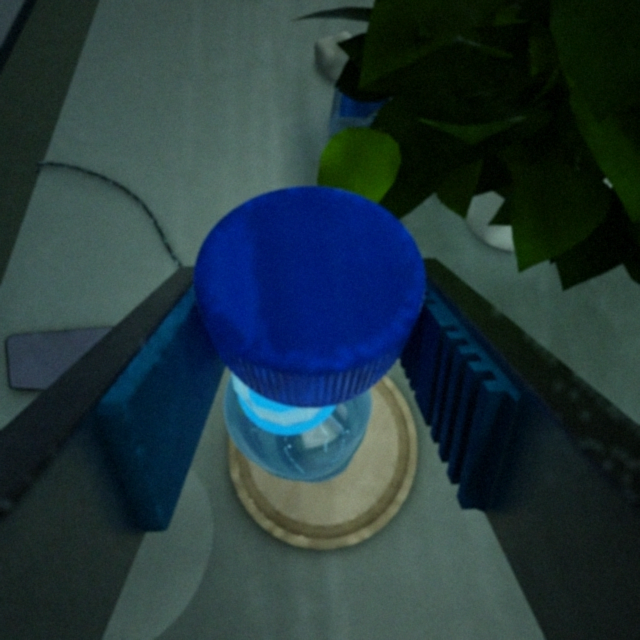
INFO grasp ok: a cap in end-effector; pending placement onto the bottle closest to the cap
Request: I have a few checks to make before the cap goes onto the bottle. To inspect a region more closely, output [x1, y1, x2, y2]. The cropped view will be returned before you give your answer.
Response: [150, 190, 510, 550]
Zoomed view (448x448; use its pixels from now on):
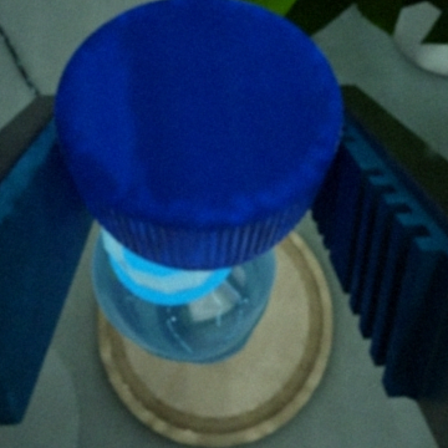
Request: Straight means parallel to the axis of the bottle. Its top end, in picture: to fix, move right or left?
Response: left
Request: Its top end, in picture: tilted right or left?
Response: right
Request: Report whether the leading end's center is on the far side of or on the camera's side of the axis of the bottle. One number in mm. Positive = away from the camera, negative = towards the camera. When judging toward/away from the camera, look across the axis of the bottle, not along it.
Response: -8.3
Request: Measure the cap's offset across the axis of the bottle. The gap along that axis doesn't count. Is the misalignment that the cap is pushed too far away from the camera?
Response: No
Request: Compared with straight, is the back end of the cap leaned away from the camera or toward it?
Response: Away from the camera
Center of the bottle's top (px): (164, 215)
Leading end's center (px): (199, 161)
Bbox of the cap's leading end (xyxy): [84, 74, 312, 273]
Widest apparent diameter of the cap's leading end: 228 px
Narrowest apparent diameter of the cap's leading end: 198 px
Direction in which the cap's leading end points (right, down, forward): [-0.02, 0.50, 0.87]
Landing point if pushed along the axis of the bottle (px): (210, 231)
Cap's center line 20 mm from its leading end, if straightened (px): (189, 99)
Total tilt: 6°
